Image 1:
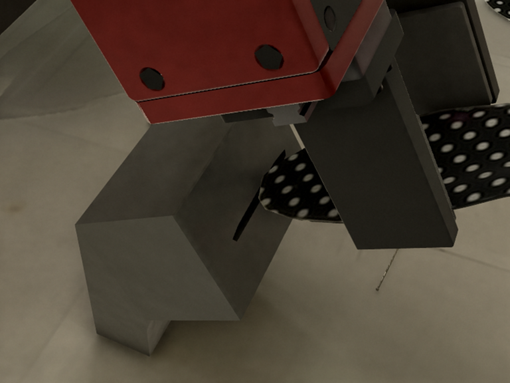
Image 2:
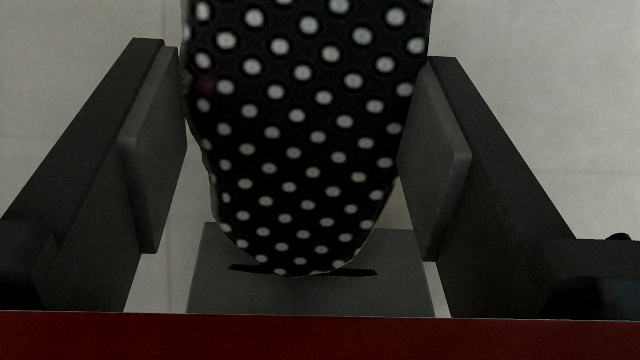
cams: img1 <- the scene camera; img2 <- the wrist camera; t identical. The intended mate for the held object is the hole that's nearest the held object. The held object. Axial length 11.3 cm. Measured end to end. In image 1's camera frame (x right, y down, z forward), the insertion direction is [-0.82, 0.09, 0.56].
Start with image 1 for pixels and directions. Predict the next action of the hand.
Move the held object 3.9 mm toward the bottom of the picture. Then guide it straight in.
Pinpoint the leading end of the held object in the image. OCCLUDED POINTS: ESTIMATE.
(262, 181)
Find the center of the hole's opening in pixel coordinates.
(260, 192)
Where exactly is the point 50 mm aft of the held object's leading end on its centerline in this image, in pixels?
(398, 164)
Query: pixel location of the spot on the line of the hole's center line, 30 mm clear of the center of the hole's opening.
(338, 184)
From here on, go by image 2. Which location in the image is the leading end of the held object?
(294, 276)
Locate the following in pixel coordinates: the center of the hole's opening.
(303, 270)
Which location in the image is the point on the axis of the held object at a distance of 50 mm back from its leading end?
(301, 144)
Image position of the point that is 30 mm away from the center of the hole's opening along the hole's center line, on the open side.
(309, 200)
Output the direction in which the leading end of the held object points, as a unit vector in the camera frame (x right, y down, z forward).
[-0.07, 0.77, 0.64]
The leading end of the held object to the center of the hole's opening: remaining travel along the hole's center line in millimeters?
0.7 mm
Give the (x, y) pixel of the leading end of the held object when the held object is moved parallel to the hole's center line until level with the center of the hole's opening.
(294, 277)
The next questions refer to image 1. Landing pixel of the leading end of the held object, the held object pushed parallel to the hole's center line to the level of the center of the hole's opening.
(260, 181)
